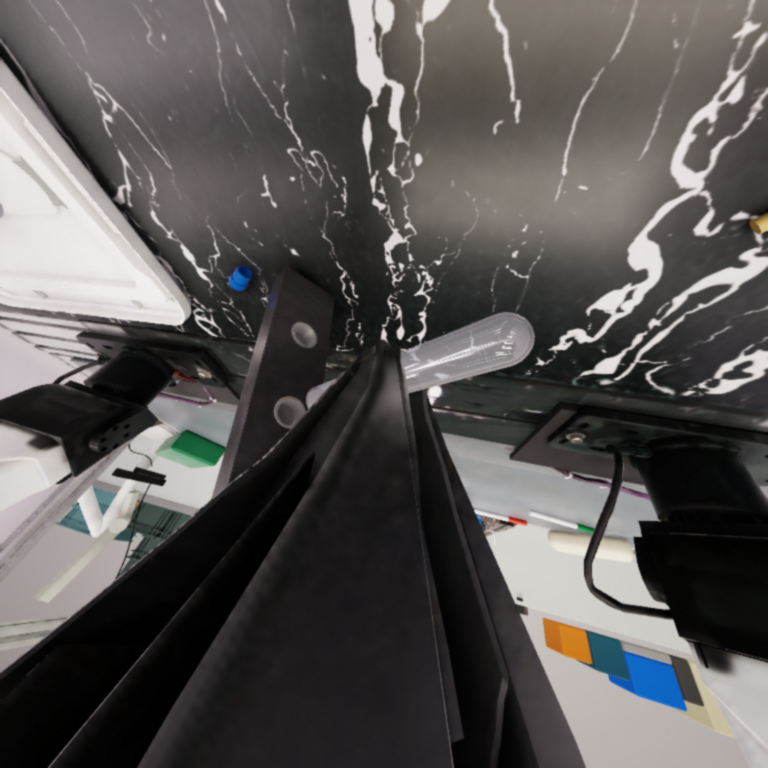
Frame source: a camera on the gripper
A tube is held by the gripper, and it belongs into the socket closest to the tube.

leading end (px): (319, 401)
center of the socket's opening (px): (290, 412)
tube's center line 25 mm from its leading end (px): (360, 387)
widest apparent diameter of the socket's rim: 28 px
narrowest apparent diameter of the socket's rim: 26 px
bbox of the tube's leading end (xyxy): [306, 386, 331, 415]
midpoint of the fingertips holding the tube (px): (364, 385)
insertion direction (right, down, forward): [-0.71, 0.29, 0.64]
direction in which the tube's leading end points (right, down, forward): [-0.74, 0.23, 0.63]
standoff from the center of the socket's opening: 48 mm
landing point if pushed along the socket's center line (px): (271, 422)
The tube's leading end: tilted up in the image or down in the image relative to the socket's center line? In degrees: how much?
3 deg up
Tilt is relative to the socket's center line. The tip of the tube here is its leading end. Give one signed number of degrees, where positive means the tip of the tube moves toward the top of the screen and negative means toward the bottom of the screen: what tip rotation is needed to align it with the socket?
-3
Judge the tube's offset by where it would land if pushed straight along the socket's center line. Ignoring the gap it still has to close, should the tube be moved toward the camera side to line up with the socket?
No
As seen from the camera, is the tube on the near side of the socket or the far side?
near
